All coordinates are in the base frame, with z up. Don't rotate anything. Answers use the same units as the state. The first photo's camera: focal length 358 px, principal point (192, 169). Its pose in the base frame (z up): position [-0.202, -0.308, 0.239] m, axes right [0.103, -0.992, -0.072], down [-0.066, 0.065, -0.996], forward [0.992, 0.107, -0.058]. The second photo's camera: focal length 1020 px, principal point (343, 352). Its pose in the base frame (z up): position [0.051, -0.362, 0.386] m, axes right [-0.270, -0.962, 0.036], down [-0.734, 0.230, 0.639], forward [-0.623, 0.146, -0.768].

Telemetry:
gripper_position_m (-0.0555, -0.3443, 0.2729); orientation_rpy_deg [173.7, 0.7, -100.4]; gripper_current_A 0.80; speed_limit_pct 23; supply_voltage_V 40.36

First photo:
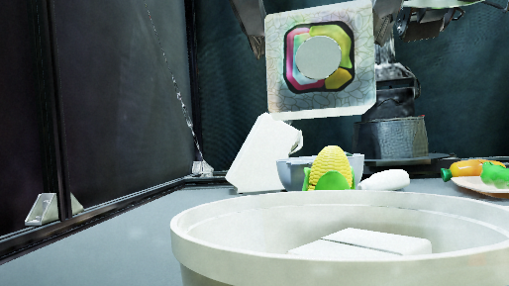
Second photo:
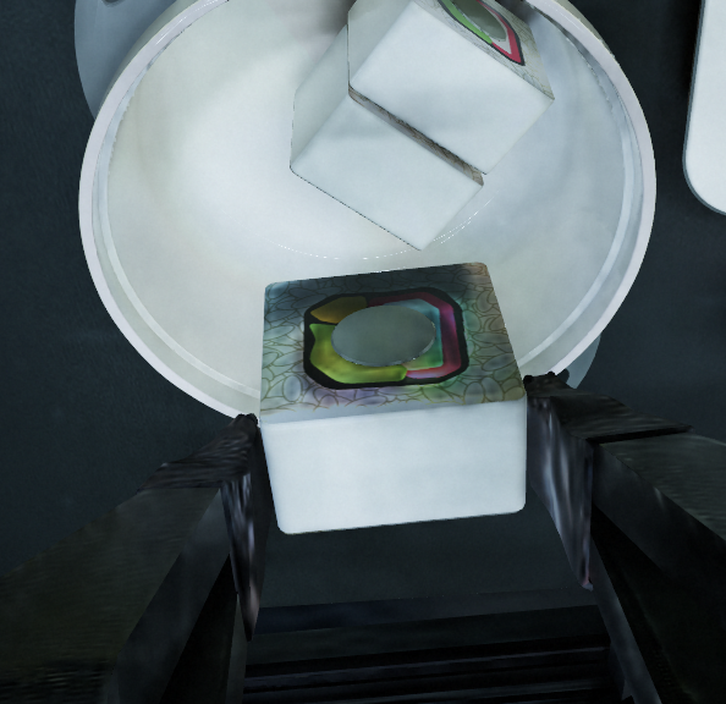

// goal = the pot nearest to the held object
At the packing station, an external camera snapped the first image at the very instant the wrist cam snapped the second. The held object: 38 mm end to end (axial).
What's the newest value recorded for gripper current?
0.80 A
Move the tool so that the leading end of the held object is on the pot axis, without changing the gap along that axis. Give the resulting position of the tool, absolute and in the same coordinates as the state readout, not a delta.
(-0.0623, -0.3427, 0.2729)
